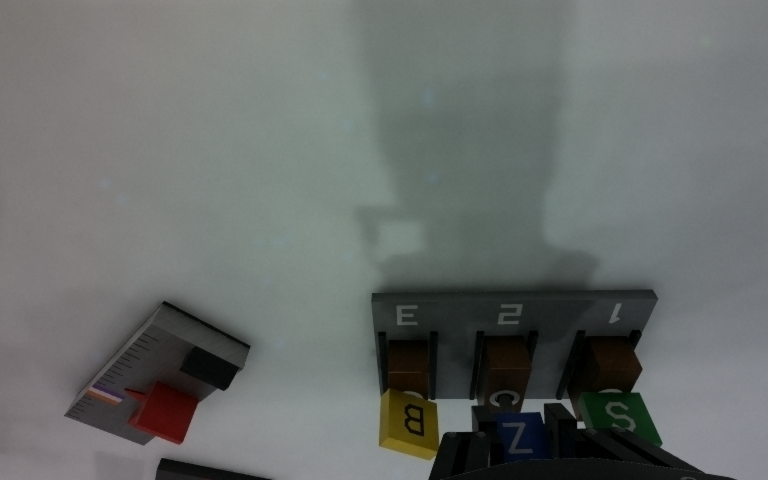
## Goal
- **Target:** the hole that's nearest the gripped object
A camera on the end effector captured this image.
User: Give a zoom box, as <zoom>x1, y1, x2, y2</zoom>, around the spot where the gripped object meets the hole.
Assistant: <zoom>460, 360, 560, 460</zoom>
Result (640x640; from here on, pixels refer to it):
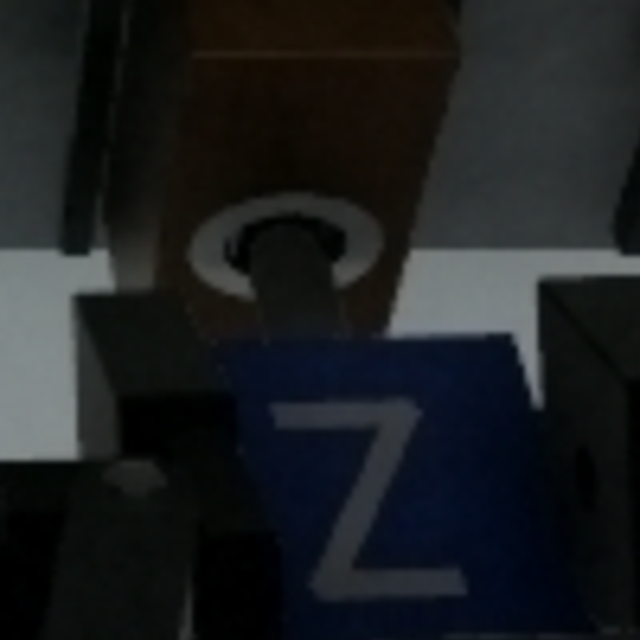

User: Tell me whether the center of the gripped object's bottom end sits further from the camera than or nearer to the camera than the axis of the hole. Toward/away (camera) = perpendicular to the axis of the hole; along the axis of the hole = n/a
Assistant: nearer

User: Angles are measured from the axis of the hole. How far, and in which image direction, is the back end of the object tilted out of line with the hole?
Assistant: 3° to the right

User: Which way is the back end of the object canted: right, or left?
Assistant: It's canted right.

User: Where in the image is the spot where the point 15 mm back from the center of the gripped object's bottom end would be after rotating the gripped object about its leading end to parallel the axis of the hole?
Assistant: [320, 437]

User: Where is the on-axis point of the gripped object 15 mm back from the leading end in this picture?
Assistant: [330, 426]

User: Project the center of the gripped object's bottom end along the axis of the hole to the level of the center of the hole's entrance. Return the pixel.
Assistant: [280, 232]

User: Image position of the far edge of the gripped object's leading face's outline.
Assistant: [286, 262]

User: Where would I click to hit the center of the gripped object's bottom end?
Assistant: [281, 240]

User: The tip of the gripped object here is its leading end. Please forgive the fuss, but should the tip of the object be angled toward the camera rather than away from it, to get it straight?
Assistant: Yes

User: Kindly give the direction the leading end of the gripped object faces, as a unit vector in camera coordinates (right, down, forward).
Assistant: [0.00, -0.56, 0.83]

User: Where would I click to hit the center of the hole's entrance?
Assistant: [285, 247]
